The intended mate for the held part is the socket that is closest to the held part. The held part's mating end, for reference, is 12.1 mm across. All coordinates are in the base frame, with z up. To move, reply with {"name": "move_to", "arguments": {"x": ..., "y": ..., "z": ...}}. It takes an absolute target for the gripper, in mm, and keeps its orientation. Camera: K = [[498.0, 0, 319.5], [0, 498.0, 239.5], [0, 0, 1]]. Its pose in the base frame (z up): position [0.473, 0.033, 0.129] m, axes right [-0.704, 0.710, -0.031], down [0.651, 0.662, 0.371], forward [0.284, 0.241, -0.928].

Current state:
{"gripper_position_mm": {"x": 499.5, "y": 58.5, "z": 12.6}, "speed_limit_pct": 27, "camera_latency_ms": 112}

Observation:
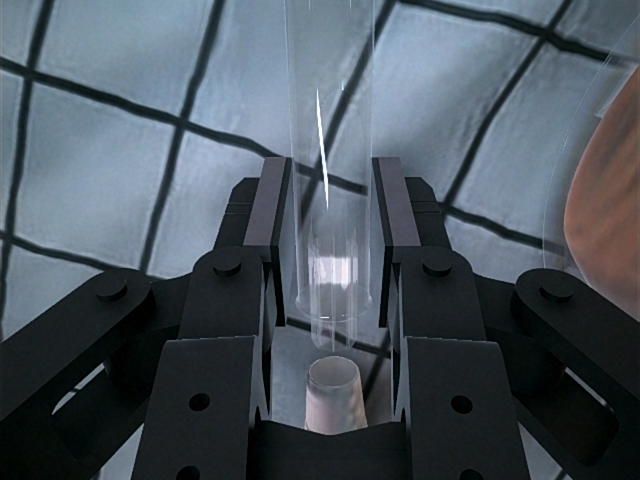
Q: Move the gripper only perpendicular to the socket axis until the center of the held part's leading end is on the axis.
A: {"name": "move_to", "arguments": {"x": 500.0, "y": 58.2, "z": 16.2}}
